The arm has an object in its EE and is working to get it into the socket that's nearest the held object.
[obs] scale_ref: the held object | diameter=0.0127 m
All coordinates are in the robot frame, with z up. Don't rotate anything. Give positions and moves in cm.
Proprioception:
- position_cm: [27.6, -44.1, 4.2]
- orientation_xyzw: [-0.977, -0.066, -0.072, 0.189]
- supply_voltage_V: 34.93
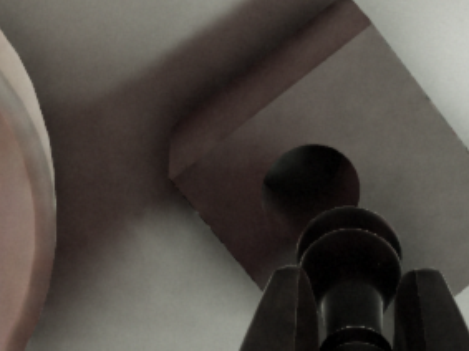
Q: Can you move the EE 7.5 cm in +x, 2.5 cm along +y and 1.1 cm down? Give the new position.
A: [35.1, -41.6, 3.1]
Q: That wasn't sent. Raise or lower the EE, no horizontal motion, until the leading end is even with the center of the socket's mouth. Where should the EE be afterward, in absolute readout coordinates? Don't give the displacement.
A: [27.6, -44.1, 3.1]
